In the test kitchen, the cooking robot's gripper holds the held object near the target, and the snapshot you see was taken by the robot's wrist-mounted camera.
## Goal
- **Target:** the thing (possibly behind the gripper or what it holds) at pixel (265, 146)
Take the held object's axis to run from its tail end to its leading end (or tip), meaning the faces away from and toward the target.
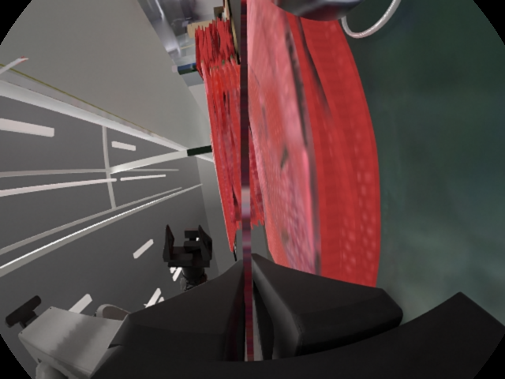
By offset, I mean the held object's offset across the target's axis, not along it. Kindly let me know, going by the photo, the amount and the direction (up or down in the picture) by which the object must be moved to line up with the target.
Up, 31 mm

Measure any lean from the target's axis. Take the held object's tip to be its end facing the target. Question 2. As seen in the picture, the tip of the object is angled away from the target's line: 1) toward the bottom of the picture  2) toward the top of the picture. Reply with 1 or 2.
1

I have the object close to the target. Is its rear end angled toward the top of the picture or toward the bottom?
Top

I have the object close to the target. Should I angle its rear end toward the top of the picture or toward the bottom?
Bottom
